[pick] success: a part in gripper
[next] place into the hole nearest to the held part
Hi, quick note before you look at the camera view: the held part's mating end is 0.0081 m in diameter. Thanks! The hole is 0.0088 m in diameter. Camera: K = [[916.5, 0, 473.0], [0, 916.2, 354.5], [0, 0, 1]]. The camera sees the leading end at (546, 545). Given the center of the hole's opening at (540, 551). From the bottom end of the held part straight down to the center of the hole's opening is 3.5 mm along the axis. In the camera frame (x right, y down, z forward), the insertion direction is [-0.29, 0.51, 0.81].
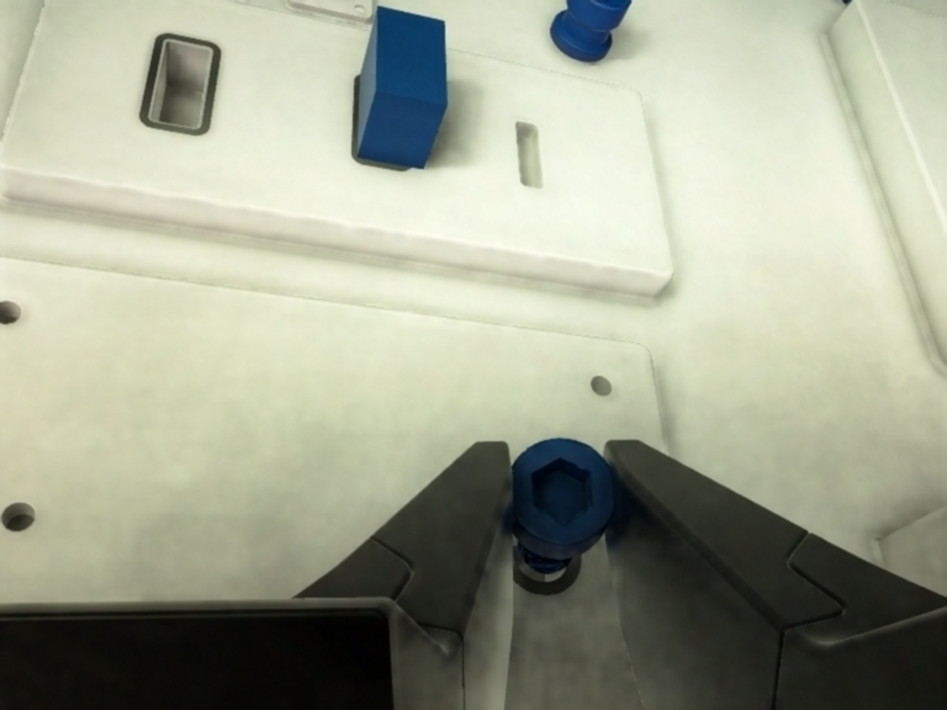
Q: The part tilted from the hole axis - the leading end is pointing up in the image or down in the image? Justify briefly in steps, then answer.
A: Leading end at (546, 545)
20 mm back along its center line: (556, 508)
If it were straight, that would be at (604, 490)
The difference has a component of 20.1 px down in the image
At about 7.6 px/mm, that's 20.1 / 7.6 = 2.6 mm
Its tail end leans asin(2.6 / 20) = 7° that way, so its leading end points up in the image
Answer: Up
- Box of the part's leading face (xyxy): [517, 516, 575, 574]
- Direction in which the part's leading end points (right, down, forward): [0.01, 0.41, 0.91]
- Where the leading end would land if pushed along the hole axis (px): (537, 553)
